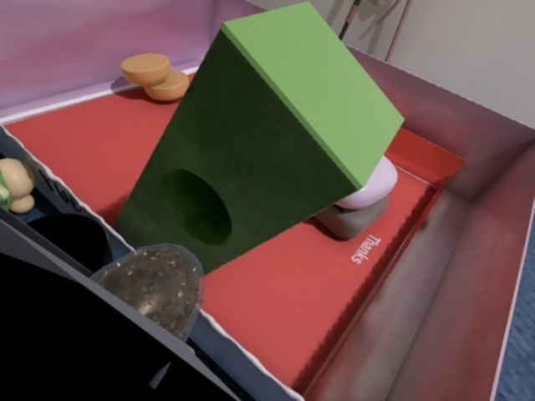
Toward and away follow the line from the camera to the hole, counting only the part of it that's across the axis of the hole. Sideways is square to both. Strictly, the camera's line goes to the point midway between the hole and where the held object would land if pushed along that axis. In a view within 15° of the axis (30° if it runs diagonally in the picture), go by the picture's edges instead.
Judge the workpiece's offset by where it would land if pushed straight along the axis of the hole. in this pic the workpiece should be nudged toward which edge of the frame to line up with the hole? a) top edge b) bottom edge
a

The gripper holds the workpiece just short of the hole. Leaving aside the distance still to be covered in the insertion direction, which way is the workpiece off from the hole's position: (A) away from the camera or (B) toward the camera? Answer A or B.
B

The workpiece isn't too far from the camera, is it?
No, it isn't.

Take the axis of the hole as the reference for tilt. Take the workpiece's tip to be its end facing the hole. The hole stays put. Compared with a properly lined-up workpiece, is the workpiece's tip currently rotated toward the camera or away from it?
The tip is rotated 5° toward the camera.

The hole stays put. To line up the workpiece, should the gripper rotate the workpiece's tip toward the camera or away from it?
Rotate the tip 5° away from the camera.

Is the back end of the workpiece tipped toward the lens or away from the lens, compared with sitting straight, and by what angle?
Away from the lens, 5°

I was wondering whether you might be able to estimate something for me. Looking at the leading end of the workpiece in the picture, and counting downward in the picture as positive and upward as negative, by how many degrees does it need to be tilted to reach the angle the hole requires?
+3°
